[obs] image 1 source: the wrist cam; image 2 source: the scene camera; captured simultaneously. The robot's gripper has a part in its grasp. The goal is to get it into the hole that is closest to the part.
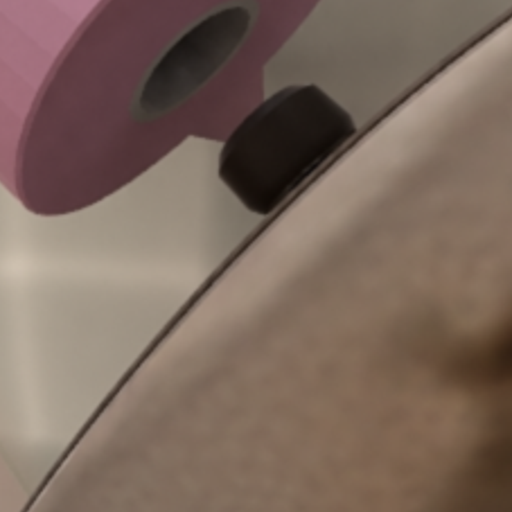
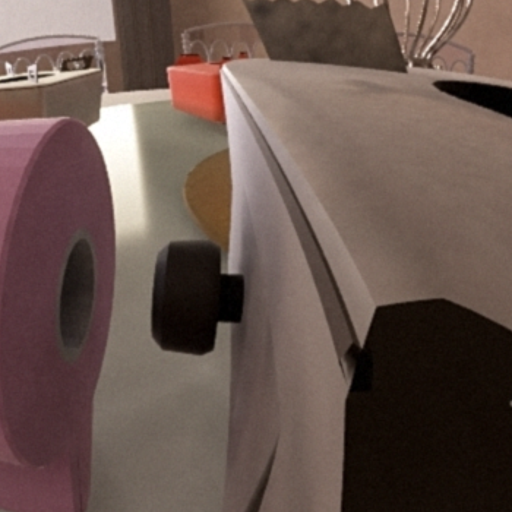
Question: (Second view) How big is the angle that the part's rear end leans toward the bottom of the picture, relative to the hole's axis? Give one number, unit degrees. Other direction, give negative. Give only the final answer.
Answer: -1
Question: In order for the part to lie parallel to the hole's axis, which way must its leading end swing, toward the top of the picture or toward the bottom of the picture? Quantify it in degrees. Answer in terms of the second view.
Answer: Up, 1°
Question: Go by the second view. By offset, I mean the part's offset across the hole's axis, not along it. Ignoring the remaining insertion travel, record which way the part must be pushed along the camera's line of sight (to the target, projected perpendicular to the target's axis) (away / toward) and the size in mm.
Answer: Away, 1 mm
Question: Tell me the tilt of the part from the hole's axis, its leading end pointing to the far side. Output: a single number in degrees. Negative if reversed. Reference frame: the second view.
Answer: 0
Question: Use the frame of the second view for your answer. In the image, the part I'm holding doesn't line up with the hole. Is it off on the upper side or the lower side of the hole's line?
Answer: upper
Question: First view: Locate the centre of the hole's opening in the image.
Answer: [195, 60]
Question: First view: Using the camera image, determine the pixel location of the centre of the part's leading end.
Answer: [258, 122]
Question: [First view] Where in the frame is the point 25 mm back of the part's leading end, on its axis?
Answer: [374, 238]
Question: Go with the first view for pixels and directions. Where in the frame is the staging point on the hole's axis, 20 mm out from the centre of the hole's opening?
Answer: [285, 143]
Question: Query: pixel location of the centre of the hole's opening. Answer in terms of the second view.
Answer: [79, 296]
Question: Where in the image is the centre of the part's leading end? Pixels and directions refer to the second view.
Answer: [156, 294]
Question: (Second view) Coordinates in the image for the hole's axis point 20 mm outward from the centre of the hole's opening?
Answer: [183, 304]
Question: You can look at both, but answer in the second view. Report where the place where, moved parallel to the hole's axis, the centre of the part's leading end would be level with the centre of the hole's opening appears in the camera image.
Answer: [77, 288]
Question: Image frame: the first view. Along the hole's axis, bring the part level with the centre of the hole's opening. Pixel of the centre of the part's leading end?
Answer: [190, 60]
